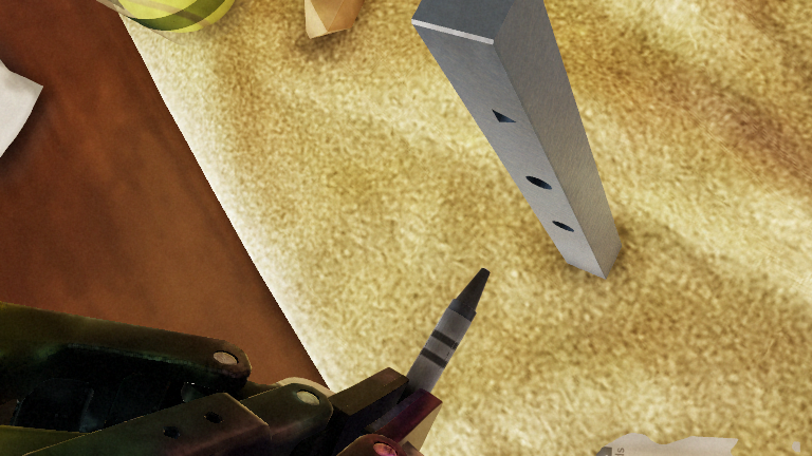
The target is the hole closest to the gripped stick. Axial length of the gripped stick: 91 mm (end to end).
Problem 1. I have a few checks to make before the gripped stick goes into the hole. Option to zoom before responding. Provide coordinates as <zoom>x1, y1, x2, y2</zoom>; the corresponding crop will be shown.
<zoom>340, 120, 640, 420</zoom>
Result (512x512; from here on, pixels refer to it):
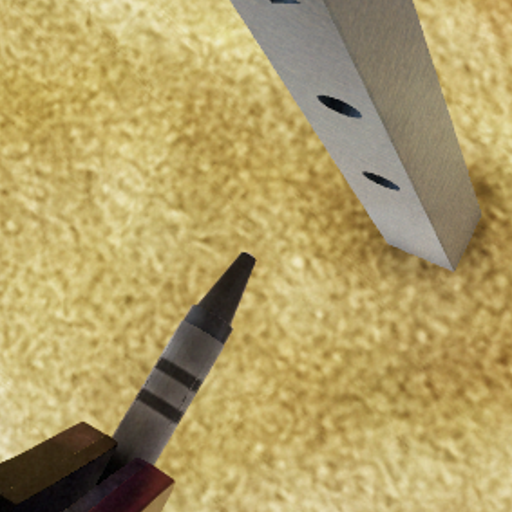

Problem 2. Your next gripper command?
Swing the gripped stick's tail end 4.1° to the right and 3.8° away from the viewer, pivoting on its leading end. Shift the gripped stick 2.2 mm to the right and 1.1 mm toward the viewer. Then push it straight in.

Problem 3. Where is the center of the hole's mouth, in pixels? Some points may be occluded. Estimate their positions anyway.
(339, 106)

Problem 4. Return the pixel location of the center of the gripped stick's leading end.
(250, 253)

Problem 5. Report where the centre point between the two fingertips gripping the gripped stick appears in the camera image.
(104, 506)

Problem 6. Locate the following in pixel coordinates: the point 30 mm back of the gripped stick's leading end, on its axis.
(153, 415)

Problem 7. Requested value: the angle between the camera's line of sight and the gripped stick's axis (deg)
80.3°

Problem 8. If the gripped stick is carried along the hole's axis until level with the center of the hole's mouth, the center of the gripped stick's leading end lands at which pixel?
(326, 102)

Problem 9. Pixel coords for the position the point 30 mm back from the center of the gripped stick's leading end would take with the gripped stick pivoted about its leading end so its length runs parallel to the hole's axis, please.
(166, 421)
